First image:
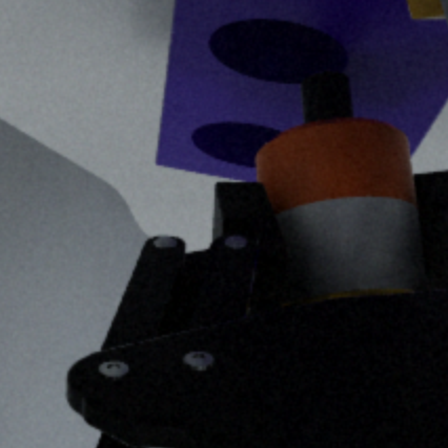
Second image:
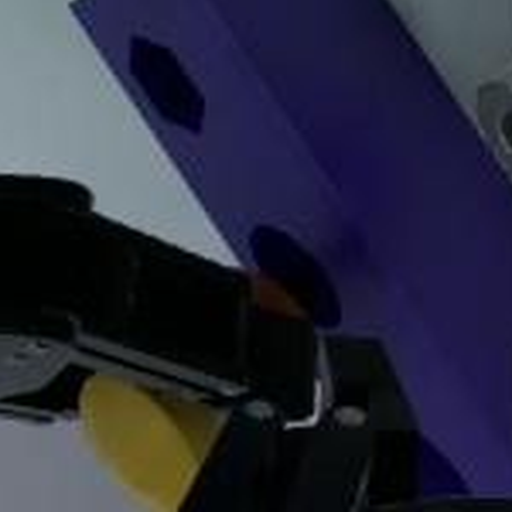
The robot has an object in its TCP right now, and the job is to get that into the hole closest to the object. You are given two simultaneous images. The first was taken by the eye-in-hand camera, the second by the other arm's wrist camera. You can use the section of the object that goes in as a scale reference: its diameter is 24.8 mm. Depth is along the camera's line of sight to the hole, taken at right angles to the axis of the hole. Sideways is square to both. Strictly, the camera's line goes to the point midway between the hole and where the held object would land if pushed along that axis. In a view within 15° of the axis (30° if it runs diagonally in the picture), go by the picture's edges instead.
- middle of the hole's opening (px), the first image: [278, 53]
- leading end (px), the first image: [324, 80]
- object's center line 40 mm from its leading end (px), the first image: [345, 289]
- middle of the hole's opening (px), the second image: [294, 276]
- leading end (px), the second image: [303, 286]
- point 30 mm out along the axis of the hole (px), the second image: [190, 367]
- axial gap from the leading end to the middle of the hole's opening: 3.8 mm
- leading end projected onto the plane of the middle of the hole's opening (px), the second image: [316, 275]
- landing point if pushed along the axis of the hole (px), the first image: [327, 61]
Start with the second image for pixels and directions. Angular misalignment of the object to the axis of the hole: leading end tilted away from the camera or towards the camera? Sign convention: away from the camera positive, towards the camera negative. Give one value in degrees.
13.0
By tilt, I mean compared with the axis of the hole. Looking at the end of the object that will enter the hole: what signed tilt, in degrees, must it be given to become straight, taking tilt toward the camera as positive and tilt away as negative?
13.0°
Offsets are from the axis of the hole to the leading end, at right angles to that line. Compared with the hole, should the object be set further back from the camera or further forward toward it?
Further back
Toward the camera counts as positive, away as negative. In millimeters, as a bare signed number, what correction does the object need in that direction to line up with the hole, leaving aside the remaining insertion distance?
-8.8
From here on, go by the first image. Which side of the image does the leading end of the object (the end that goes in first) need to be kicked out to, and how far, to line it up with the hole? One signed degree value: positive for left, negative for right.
-13.1°
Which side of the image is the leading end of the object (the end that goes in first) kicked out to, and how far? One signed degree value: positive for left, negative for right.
13.1°
